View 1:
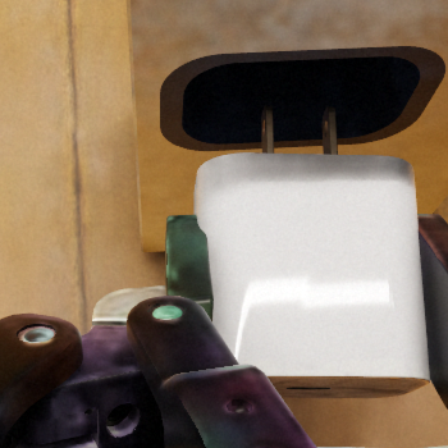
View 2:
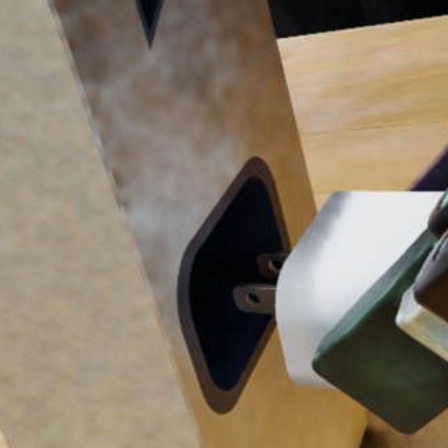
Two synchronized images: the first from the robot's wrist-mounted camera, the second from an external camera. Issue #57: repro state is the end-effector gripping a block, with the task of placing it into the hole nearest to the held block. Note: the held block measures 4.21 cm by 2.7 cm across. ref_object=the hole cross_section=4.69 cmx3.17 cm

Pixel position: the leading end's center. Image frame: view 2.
(247, 279)
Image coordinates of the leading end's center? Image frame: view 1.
(297, 109)
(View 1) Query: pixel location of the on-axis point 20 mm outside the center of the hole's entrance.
(307, 194)
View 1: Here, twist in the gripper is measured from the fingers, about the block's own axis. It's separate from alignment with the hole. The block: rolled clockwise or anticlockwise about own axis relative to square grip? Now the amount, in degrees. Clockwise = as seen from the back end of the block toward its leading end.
1° clockwise
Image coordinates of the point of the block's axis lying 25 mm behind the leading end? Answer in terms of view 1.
(302, 224)
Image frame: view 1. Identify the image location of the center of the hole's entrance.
(296, 104)
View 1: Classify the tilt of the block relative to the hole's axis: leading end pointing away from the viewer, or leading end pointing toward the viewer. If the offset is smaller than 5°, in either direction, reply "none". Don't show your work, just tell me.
none
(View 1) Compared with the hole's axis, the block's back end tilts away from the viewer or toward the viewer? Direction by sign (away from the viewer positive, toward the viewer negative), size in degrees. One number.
1
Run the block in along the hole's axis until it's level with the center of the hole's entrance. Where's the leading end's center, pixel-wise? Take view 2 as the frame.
(242, 280)
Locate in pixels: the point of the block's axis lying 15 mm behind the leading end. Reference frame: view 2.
(314, 284)
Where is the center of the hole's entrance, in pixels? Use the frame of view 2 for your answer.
(242, 278)
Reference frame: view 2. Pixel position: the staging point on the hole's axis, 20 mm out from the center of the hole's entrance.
(334, 277)
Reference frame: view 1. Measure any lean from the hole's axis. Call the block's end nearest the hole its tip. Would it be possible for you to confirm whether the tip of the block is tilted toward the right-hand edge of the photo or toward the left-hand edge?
It is tilted toward the right-hand edge.
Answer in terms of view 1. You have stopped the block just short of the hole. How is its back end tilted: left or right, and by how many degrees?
Left, 4°
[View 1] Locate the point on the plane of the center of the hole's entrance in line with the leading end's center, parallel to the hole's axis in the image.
(297, 105)
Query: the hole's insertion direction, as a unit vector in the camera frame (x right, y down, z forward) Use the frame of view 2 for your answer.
[-0.89, 0.04, 0.46]
